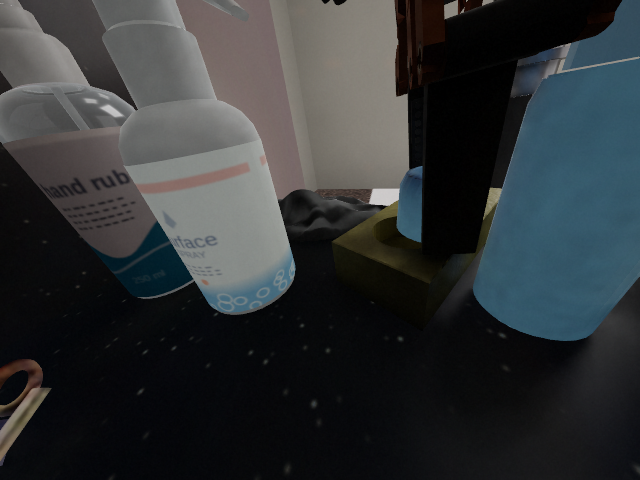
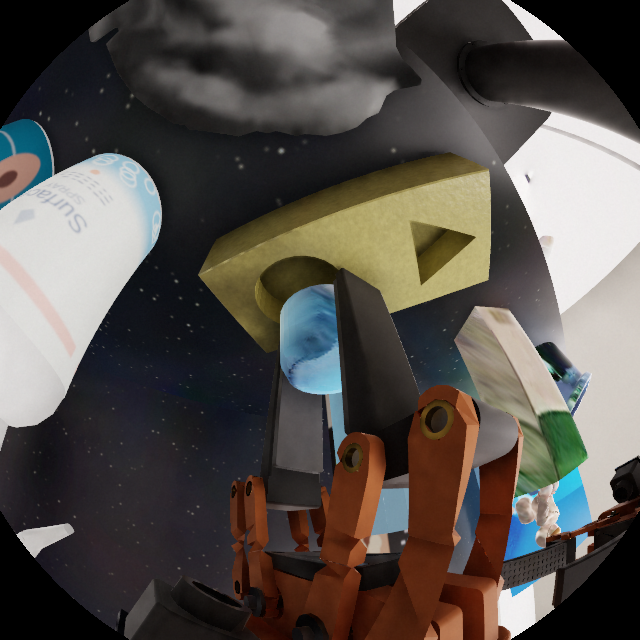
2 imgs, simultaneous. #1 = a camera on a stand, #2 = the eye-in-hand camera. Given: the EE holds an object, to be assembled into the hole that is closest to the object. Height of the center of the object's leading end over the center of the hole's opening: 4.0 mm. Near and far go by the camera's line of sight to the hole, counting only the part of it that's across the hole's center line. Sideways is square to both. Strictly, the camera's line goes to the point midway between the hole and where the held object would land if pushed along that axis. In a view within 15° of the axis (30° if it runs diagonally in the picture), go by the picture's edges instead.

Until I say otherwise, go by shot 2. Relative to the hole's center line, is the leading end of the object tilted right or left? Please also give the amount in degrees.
1° left
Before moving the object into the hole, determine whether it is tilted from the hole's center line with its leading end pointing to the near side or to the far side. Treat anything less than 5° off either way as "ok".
ok
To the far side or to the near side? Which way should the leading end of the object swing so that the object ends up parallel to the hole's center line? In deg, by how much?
1° to the far side
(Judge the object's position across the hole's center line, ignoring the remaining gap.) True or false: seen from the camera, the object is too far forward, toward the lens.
False
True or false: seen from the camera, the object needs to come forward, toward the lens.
True
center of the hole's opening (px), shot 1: (406, 230)
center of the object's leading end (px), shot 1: (432, 226)
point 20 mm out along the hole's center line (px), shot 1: (408, 198)
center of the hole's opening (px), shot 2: (301, 295)
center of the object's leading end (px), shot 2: (322, 317)
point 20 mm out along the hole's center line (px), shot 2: (302, 329)
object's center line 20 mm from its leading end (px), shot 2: (327, 353)
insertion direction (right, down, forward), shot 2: [-0.07, -0.71, 0.70]
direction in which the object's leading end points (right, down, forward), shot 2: [-0.10, -0.72, 0.68]
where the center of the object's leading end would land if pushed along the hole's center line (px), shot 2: (322, 311)
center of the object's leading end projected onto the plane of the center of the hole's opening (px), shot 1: (431, 232)
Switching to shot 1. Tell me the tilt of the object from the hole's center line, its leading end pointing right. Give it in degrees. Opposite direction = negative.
-2
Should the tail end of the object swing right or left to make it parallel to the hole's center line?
left
